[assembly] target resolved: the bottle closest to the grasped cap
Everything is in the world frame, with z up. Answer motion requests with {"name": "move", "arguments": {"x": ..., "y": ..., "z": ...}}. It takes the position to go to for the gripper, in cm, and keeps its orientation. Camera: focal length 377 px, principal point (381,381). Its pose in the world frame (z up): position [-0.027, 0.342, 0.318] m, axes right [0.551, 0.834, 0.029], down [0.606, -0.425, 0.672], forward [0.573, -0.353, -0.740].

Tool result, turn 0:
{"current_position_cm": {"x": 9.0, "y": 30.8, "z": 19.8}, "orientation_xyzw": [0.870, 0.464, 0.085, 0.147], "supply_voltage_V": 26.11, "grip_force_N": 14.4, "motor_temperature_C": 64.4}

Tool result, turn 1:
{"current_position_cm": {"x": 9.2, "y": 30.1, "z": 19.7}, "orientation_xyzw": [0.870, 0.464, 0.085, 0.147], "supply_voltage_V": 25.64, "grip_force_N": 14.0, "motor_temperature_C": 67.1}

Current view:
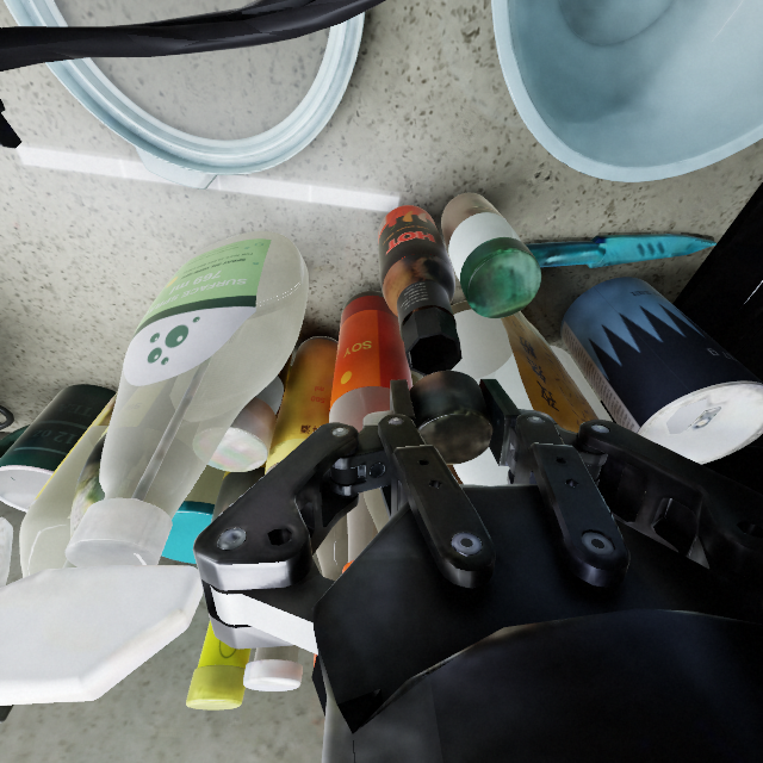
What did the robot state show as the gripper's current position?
{"x": 9.2, "y": 30.1, "z": 19.7}

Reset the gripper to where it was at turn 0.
{"name": "move", "arguments": {"x": 9.0, "y": 30.8, "z": 19.8}}

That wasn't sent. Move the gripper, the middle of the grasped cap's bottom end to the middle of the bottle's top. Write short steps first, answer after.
Now at {"x": 9.2, "y": 30.1, "z": 19.7}
Move by {"x": -0.7, "y": 0.2, "z": -2.3}
x: 9.2 - 0.7 = 8.5
y: 30.1 + 0.2 = 30.3
z: 19.7 - 2.3 = 17.4
So: {"name": "move", "arguments": {"x": 8.5, "y": 30.3, "z": 17.4}}

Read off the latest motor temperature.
67.1 C

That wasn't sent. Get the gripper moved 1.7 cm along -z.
{"name": "move", "arguments": {"x": 9.2, "y": 30.1, "z": 18.0}}
